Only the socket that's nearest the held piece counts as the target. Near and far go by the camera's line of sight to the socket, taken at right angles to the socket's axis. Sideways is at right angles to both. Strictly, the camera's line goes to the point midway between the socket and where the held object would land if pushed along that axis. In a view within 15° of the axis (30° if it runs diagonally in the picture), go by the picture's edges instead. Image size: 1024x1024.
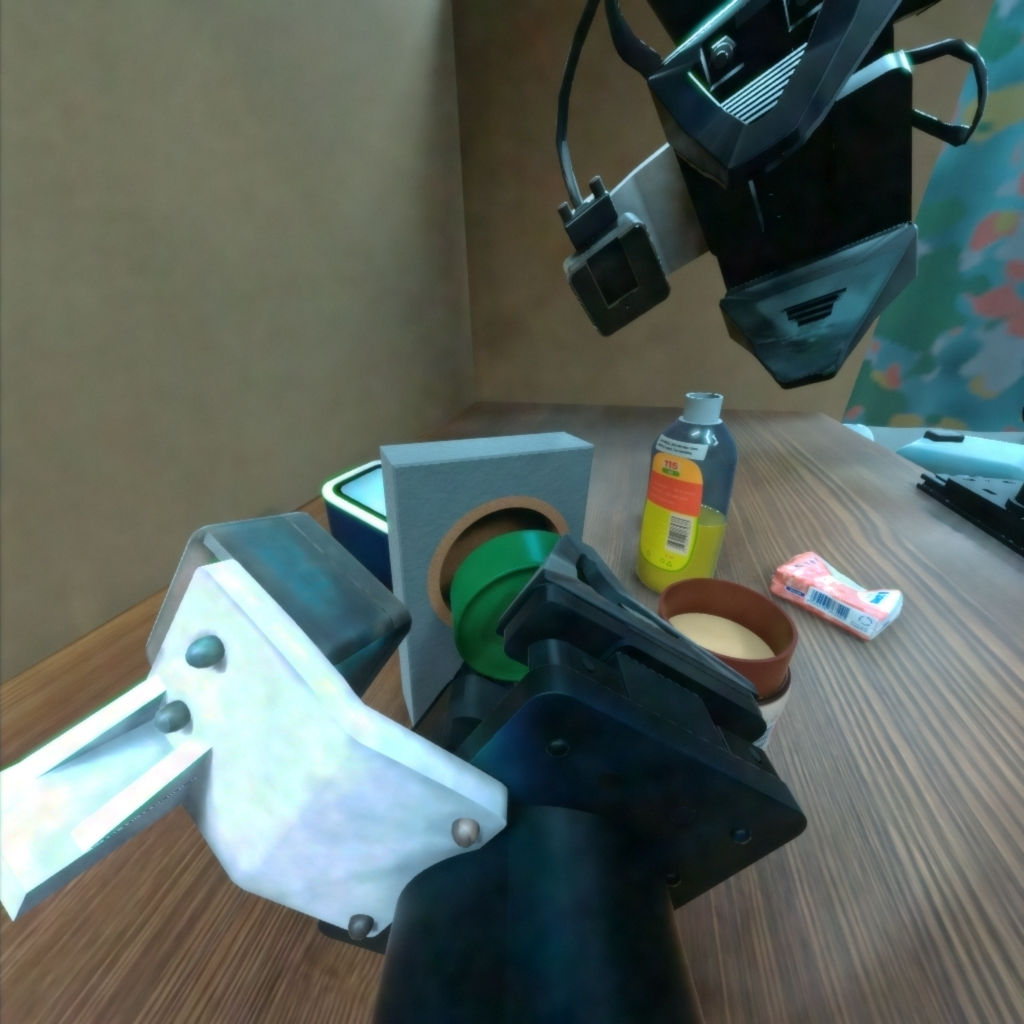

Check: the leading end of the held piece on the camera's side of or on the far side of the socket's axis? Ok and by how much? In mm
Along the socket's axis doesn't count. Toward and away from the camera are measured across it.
0 mm

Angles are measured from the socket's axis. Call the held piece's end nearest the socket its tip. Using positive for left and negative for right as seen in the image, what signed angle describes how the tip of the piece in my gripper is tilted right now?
-15°

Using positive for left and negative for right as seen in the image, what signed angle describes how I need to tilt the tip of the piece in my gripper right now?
15°

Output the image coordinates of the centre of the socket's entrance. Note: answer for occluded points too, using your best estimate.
(504, 569)

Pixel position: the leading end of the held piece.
(522, 590)

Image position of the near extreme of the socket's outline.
(468, 525)

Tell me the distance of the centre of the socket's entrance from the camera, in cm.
20.9 cm

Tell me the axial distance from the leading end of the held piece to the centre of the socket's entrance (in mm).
20 mm

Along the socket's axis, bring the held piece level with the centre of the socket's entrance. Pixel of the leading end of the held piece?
(504, 569)
